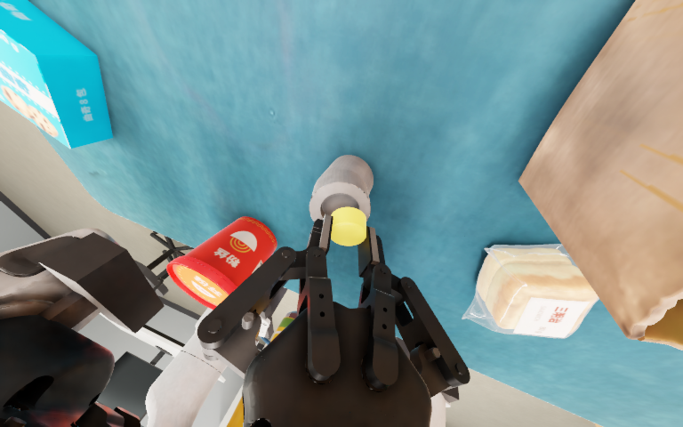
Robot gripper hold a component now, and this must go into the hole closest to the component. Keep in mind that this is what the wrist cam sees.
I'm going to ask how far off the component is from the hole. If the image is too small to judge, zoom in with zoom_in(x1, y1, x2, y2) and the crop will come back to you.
zoom_in(310, 160, 410, 260)
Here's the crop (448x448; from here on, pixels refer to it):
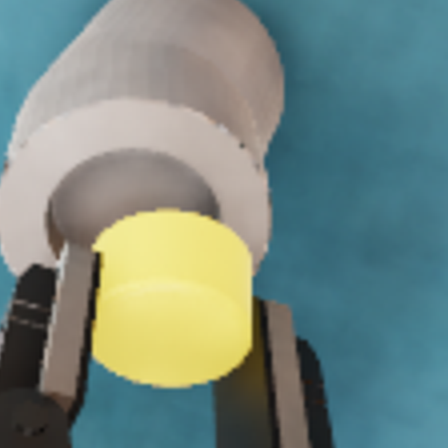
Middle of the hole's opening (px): [133, 226]
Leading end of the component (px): [170, 267]
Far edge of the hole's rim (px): [134, 297]
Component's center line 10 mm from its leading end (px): [168, 308]
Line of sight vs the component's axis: 48 degrees
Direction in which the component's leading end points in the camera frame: [0.07, -0.72, 0.69]
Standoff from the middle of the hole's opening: 17.5 mm
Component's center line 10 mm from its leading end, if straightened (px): [171, 299]
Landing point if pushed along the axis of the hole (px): [169, 218]

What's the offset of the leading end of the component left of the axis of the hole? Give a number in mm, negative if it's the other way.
-7.5

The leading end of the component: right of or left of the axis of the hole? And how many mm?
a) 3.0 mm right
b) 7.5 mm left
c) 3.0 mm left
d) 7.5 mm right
d

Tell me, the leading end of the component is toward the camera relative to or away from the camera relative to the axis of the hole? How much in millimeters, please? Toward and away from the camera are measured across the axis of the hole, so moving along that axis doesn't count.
Toward, 2.0 mm

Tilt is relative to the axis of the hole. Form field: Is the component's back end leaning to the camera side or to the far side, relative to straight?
The back end leans 13° to the far side.

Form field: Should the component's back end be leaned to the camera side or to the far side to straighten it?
The back end should be leaned 13° to the camera side.
